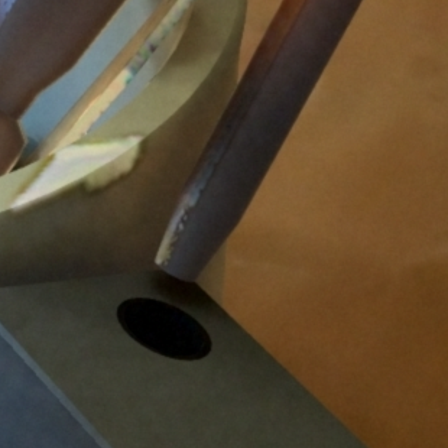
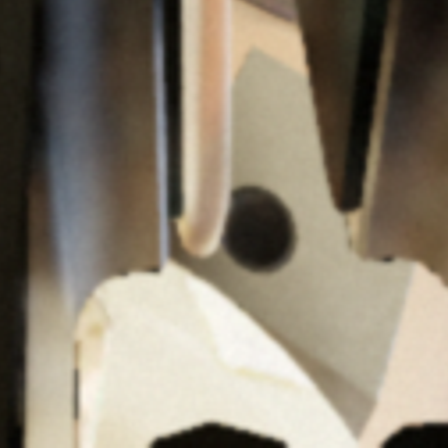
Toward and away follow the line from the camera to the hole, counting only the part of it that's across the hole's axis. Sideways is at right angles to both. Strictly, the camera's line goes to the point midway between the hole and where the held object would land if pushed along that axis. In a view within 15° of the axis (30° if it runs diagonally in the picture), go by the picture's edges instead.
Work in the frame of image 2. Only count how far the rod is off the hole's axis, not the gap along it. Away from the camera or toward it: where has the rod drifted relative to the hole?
Toward it

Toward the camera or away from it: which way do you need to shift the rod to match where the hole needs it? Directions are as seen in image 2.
Away

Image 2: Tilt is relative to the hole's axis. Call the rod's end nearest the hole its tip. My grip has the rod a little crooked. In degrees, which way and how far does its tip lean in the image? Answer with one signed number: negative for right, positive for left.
-11.0°

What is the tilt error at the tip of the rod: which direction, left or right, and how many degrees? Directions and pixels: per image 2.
Right, 11.0°

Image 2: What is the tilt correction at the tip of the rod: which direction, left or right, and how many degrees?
Left, 11.0°

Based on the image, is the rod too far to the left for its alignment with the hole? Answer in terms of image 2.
Yes
